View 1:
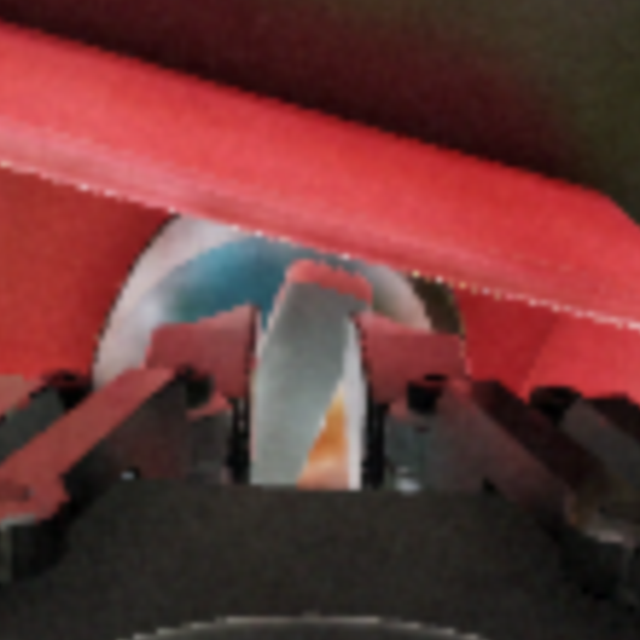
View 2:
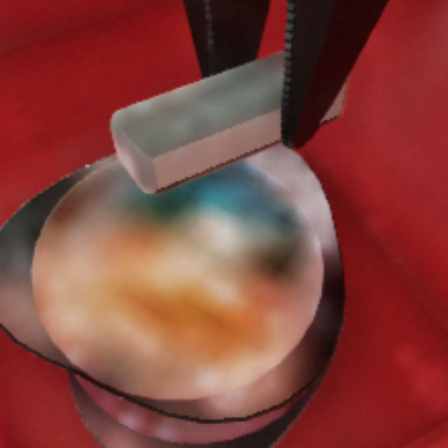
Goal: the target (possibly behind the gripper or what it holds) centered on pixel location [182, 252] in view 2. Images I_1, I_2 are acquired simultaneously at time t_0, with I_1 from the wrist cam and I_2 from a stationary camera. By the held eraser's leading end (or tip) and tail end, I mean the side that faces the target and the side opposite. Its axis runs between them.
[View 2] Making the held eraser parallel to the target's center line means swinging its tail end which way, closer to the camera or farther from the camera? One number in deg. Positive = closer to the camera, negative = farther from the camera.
+12.3
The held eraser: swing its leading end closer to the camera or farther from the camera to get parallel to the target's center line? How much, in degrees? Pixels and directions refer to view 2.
12.3 degrees farther
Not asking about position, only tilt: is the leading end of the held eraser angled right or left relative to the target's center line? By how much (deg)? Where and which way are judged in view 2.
6.3 degrees right
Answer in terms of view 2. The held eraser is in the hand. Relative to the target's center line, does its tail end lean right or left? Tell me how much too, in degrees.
6.3 degrees left
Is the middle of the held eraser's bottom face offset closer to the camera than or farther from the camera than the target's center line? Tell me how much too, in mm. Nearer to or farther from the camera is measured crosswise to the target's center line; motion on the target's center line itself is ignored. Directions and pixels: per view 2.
12 mm farther
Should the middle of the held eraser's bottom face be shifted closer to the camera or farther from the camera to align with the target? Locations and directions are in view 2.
Closer
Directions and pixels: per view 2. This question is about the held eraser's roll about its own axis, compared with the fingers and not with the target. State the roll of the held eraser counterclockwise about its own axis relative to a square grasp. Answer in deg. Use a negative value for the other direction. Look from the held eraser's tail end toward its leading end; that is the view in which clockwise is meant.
-17.6
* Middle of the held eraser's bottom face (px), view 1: [294, 366]
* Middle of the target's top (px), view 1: [285, 391]
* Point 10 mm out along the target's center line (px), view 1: [297, 424]
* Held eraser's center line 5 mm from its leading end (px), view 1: [293, 380]
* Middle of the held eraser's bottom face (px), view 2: [232, 142]
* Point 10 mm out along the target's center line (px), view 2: [181, 219]
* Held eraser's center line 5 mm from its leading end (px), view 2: [231, 113]
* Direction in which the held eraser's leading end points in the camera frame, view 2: [0.11, 0.60, 0.79]
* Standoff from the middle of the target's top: 15 mm
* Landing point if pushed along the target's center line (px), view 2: [225, 200]
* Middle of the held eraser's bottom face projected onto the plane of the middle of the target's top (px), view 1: [276, 318]
